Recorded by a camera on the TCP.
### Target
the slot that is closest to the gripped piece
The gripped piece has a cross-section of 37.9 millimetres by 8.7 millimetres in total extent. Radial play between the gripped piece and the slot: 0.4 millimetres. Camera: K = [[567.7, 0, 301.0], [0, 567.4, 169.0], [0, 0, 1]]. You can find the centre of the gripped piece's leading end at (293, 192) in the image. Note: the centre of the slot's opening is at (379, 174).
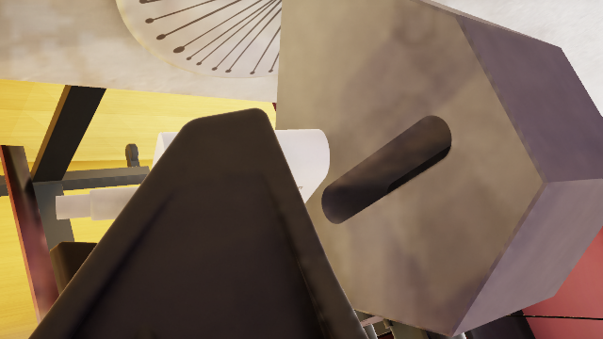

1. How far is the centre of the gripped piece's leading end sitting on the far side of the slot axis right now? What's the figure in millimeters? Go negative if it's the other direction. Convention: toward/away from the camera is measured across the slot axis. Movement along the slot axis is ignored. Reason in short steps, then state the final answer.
Leading end at (293, 192), slot at (379, 174)
Gap along the axis ≈ 23.6 mm
Pushed straight in, it lands at (373, 187)
Its miss has a component of 6.9 px to the far side
Scale that way ≈ 3.62 px/mm
Offset = 6.9 / 3.62 = 1.9 mm
=> 1.9

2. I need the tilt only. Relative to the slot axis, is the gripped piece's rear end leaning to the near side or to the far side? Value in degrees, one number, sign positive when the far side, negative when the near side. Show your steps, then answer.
If it were straight, the gripped piece would be seen about 47° from end-on
It's seen about 69° from end-on
Its rear end leans 69 - 47 = 22° to the far side, so its leading end points to the near side
=> 22

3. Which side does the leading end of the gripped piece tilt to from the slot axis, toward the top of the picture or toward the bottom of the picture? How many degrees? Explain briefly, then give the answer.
Leading end at (293, 192)
30 mm back along its center line: (127, 202)
If it were straight, that would be at (148, 200)
The difference has a component of 2.1 px toward the bottom of the picture
At about 6.23 px/mm, that's 2.1 / 6.23 = 0.3 mm
Its rear end leans asin(0.3 / 30) = 1° that way, so its leading end points toward the top of the picture
=> 1° up

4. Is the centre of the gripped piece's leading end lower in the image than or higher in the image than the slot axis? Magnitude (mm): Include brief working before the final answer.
Leading end at (293, 192), slot at (379, 174)
Gap along the axis ≈ 23.6 mm
Pushed straight in, it lands at (373, 187)
Its miss has a component of 13.1 px toward the bottom of the picture
Scale that way ≈ 4.63 px/mm
Offset = 13.1 / 4.63 = 2.8 mm
=> 2.8 mm lower
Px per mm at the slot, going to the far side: 3.7
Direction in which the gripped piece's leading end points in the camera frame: [0.93, -0.04, 0.37]
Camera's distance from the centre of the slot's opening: 12.3 cm
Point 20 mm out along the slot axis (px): (313, 176)
